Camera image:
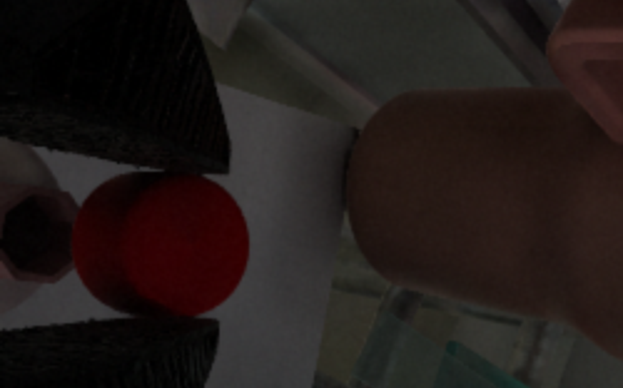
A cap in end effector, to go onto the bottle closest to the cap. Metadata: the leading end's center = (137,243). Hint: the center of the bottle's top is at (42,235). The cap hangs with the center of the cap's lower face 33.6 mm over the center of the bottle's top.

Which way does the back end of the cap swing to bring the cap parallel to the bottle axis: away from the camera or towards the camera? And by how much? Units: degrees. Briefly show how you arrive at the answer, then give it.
If it were straight, the cap would be seen about 33° from end-on
It's seen about 31° from end-on
Its back end leans 33 - 31 = 2° towards the camera, so its leading end points away from the camera
So: away, 2 deg
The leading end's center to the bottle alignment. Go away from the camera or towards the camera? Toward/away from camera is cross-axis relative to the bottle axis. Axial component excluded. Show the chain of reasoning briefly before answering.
Leading end at (137,243), bottle at (42,235)
Gap along the axis ≈ 33.6 mm
Pushed straight on, it lands at (29,227)
Its miss has a component of 14.1 px towards the camera
Scale that way ≈ 5.38 px/mm
Offset = 14.1 / 5.38 = 2.6 mm
So: away
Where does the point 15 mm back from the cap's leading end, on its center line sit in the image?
(190,245)
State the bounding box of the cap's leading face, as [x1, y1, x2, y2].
[67, 172, 200, 314]
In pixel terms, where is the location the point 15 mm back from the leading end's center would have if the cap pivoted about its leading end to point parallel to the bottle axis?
(191,251)
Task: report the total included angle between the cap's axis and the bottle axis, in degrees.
4 deg
